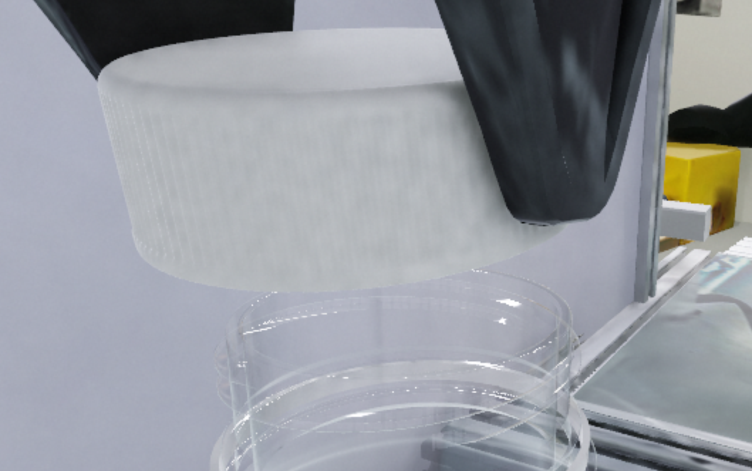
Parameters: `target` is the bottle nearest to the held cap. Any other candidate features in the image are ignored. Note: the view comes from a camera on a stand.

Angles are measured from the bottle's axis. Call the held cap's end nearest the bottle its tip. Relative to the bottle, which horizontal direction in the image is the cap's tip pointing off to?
Right
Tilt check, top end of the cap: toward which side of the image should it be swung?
Right
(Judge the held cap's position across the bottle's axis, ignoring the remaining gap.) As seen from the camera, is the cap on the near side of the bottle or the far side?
near
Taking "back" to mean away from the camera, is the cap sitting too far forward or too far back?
too far forward
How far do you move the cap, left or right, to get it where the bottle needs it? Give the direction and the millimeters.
3.1 mm right
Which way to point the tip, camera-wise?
Toward the camera.
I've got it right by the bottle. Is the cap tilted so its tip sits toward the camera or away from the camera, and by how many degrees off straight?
Tip away from the camera, 5°
